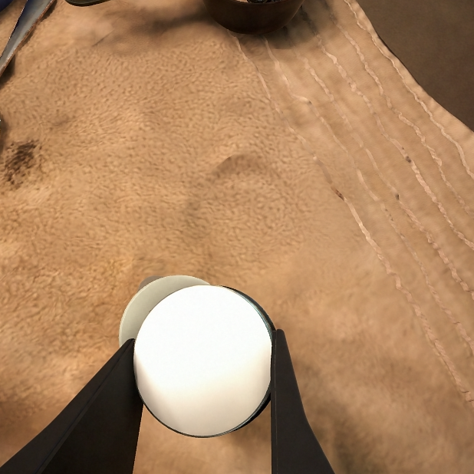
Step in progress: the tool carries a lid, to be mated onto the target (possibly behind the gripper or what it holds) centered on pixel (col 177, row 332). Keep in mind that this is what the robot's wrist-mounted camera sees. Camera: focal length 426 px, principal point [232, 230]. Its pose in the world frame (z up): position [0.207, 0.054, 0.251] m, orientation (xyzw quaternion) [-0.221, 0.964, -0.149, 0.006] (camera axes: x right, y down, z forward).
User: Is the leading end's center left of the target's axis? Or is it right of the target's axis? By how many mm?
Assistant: Right, 10.6 mm

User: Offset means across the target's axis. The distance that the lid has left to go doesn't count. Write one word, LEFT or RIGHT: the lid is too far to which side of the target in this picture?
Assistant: RIGHT

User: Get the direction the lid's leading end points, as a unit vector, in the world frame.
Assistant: [-0.20, -0.13, -0.97]

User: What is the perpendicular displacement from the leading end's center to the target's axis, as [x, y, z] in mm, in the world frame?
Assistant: [12.9, -2.5, 0.0]

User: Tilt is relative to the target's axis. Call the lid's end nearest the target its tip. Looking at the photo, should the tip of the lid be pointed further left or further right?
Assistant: It should be pointed further left.

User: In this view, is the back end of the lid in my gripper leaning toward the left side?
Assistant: Yes

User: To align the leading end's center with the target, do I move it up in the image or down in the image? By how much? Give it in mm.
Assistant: Up, 7.8 mm

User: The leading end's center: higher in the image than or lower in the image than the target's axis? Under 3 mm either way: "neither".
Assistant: Lower

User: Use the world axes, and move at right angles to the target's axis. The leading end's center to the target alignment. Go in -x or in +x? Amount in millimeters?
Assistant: +x, 12.9 mm
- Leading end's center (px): [209, 356]
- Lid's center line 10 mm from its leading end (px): [201, 357]
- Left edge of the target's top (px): [117, 332]
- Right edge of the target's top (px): [236, 332]
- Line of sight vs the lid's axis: 13.2 deg
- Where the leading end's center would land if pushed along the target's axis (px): [209, 357]
